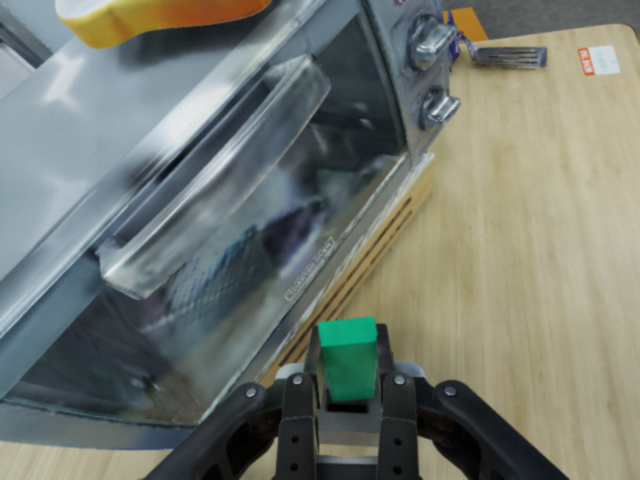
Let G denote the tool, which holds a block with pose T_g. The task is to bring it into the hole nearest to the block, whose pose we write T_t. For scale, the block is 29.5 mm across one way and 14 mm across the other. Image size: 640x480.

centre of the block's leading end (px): [351, 389]
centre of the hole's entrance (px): [346, 400]
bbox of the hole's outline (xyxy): [324, 388, 369, 413]
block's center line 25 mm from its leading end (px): [350, 377]
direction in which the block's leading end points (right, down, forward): [0.09, 0.67, 0.74]
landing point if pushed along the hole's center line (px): [351, 390]
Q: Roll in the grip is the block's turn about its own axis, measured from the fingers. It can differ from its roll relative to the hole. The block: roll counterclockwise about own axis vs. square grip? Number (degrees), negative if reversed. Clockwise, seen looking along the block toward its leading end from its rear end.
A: 6
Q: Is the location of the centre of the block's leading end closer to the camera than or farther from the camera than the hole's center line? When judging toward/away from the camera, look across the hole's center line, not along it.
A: farther
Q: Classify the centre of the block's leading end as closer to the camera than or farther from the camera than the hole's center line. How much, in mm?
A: 7 mm farther
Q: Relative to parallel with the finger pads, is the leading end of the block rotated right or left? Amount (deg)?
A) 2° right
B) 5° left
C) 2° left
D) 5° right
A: C
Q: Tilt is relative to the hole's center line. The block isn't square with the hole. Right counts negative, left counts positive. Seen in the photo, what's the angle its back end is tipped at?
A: 2°
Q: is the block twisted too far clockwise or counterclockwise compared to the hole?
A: counterclockwise
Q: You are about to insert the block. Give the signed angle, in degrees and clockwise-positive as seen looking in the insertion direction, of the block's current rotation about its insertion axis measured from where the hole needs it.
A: -7°
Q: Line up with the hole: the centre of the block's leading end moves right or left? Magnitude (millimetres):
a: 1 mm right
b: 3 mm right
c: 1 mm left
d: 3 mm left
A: d
